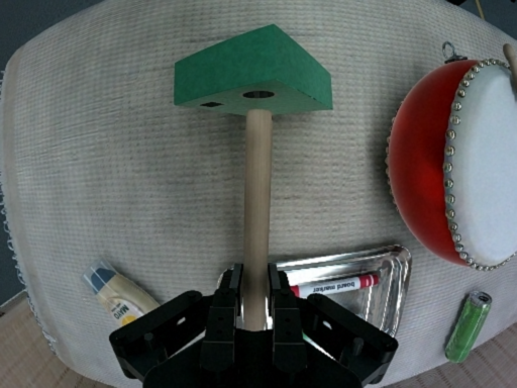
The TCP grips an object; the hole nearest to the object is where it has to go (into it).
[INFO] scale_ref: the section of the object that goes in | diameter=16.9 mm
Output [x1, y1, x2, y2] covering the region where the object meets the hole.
[150, 30, 320, 200]
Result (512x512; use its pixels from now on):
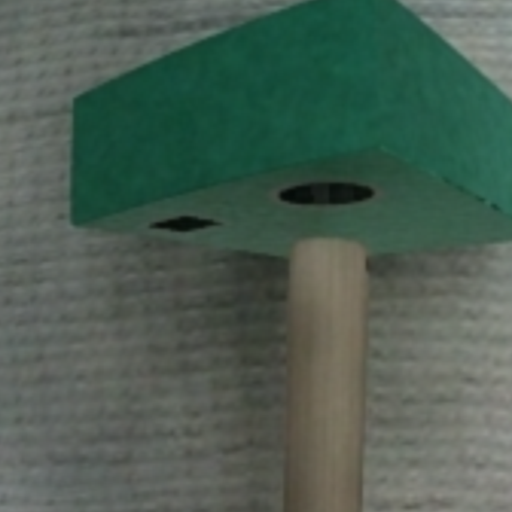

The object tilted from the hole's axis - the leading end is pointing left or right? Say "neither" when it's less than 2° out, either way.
right

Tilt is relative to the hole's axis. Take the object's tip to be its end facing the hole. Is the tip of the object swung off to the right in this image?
Yes.

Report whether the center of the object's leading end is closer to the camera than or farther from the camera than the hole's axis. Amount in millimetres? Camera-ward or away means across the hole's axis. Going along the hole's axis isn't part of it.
Can't tell exactly from this view: probably between 21.0 mm closer and 8.0 mm closer. I'd look again from closer, or from another side.
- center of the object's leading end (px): (329, 242)
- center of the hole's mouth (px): (326, 194)
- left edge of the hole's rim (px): (278, 196)
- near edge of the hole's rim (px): (325, 182)
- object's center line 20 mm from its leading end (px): (327, 335)
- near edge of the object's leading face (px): (329, 235)
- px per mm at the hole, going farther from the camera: 1.0

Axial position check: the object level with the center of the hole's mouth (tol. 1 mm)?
no
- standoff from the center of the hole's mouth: 12.9 mm
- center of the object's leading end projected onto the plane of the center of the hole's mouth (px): (327, 184)
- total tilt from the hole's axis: 3°
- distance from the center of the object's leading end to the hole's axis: 9.7 mm
